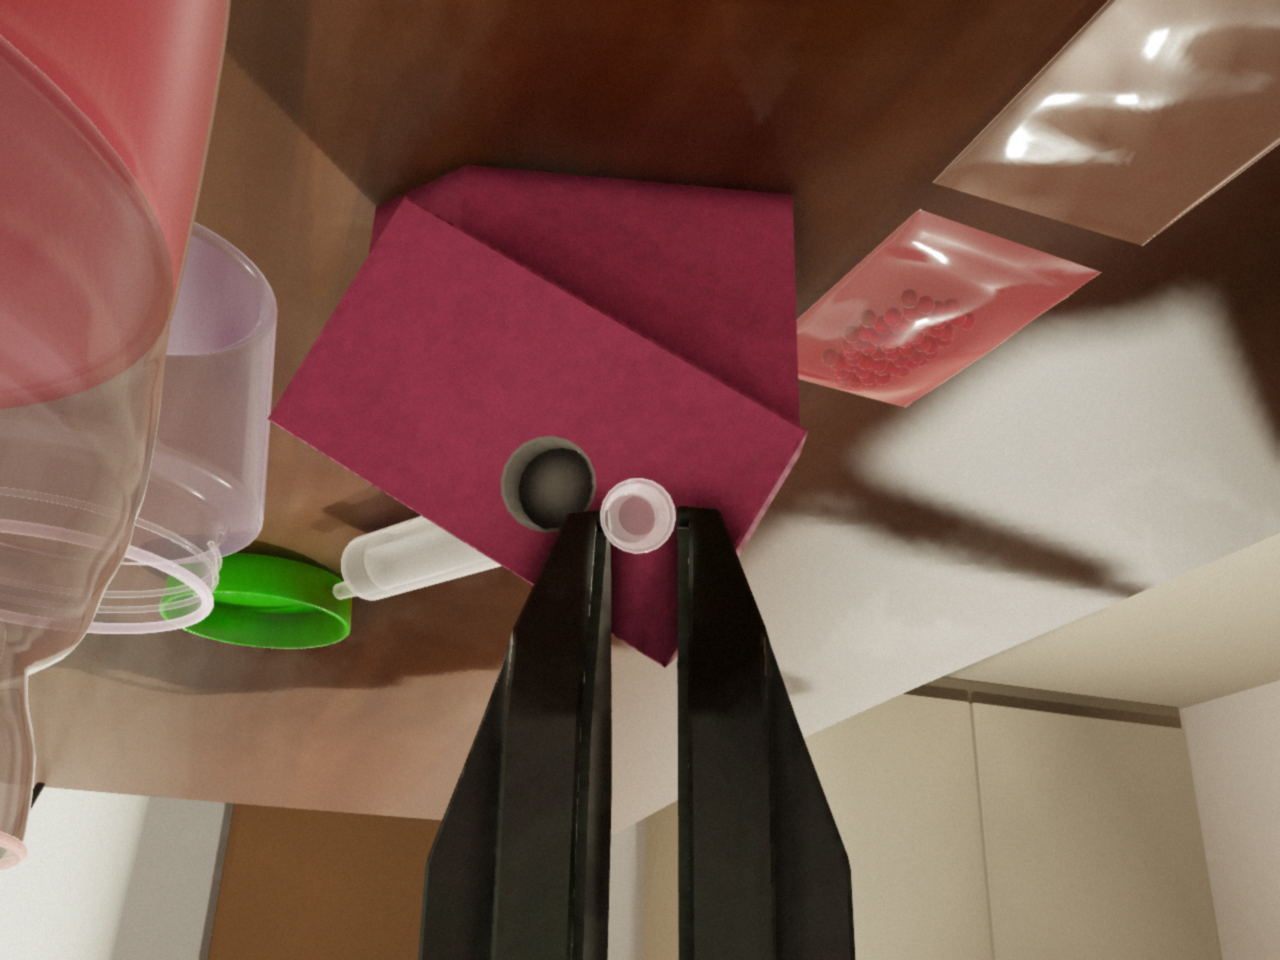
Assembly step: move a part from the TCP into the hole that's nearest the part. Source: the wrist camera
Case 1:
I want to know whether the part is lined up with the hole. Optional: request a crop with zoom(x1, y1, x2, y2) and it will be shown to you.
zoom(410, 310, 860, 760)
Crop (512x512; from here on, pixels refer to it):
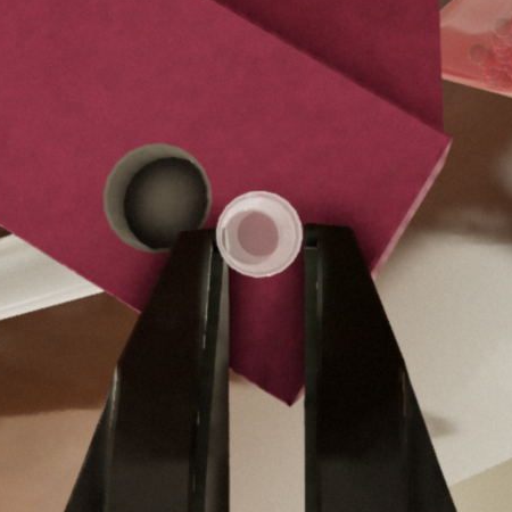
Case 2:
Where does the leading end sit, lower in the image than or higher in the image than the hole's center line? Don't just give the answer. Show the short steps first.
Leading end at (250, 237), hole at (157, 198)
Gap along the axis ≈ 1.6 mm
Pushed straight in, it lands at (252, 238)
Its miss has a component of 40.7 px down in the image
Scale that way ≈ 9.16 px/mm
Offset = 40.7 / 9.16 = 4.4 mm
Answer: Lower
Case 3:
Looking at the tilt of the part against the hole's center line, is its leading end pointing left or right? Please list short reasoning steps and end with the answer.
Leading end at (250, 237)
10 mm back along its center line: (257, 234)
If it were straight, that would be at (240, 231)
The difference has a component of 16.8 px right
At about 9.97 px/mm, that's 16.8 / 9.97 = 1.7 mm
Its back end leans asin(1.7 / 10) = 10° that way, so its leading end points left
Answer: Left
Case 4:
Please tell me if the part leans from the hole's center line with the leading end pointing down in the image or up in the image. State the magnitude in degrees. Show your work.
Leading end at (250, 237)
10 mm back along its center line: (257, 234)
If it were straight, that would be at (240, 231)
The difference has a component of 3.5 px down in the image
At about 10.02 px/mm, that's 3.5 / 10.02 = 0.3 mm
Its back end leans asin(0.3 / 10) = 2° that way, so its leading end points up in the image
Answer: Up, 2 degrees
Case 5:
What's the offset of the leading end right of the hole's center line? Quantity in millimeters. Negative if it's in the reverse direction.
10.5
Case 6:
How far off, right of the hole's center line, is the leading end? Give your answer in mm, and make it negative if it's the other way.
10.5
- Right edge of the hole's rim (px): (207, 197)
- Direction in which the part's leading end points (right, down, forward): [-0.07, 0.06, 1.00]
